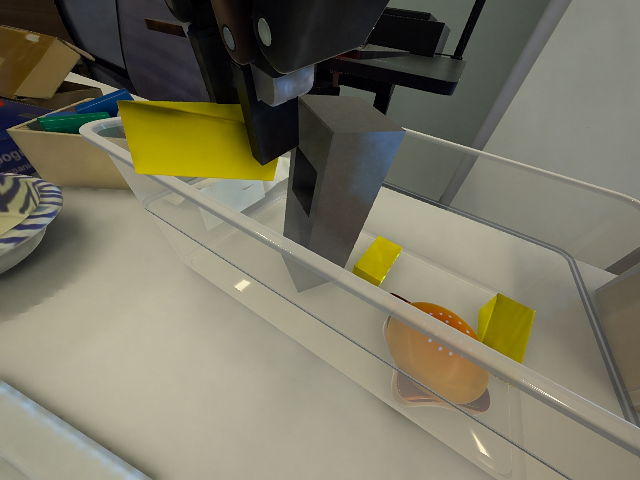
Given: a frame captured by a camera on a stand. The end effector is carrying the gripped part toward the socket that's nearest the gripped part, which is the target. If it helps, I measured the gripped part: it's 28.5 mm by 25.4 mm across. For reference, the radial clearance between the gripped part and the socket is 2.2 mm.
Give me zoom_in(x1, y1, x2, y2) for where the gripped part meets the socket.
zoom_in(90, 0, 390, 300)
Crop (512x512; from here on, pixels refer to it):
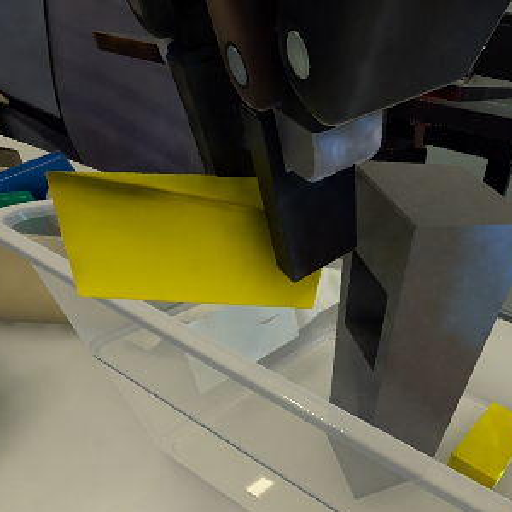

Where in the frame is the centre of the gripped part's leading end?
[312, 245]

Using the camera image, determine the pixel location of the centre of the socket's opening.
[363, 311]

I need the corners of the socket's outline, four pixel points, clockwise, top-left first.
[352, 246], [388, 295], [373, 372], [344, 323]

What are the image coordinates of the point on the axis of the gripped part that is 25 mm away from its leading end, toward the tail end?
[222, 233]

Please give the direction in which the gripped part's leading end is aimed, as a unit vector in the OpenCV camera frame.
[0.88, -0.07, 0.48]

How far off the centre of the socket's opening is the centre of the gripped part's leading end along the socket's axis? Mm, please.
18.3 mm

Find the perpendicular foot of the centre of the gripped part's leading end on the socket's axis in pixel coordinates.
[314, 317]

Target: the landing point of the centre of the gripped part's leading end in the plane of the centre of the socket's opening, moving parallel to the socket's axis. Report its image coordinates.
[367, 242]

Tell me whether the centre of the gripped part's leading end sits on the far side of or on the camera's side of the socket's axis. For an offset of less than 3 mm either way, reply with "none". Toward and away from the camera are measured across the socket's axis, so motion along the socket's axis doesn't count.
Camera's side

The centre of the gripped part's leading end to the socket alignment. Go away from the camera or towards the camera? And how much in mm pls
9.0 mm away

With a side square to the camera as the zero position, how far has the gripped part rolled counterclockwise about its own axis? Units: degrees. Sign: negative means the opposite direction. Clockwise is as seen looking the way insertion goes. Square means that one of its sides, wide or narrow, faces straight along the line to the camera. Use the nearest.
-28

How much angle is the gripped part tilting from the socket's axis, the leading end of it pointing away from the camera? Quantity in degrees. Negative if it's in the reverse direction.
+2

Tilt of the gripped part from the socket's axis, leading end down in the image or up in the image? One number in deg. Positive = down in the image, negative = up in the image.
+9

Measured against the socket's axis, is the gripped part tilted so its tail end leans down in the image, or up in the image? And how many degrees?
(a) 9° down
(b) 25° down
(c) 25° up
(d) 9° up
d
